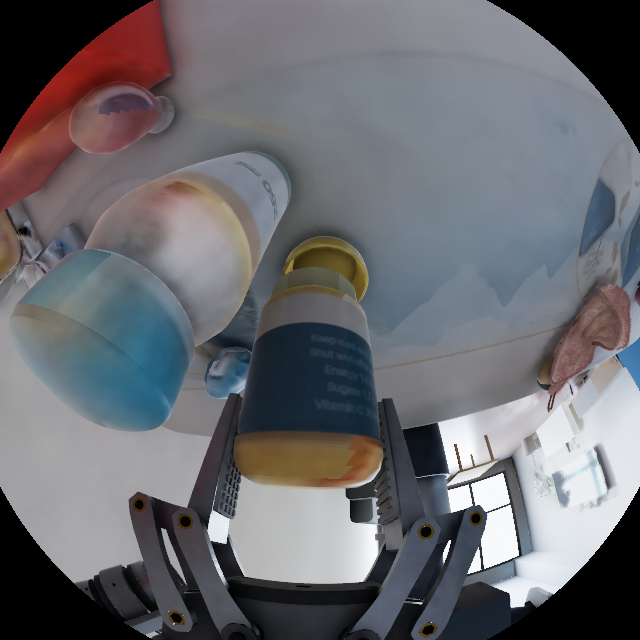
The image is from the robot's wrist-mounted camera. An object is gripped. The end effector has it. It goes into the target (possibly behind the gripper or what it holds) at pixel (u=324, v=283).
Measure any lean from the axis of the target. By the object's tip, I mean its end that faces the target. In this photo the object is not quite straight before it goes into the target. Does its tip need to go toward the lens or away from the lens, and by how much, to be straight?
Away from the lens, 8°
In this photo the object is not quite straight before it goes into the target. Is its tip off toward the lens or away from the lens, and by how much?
Toward the lens, 8°
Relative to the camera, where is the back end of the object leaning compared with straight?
Away from the camera
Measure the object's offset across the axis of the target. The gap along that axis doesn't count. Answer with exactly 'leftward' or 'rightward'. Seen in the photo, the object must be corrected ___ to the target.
rightward
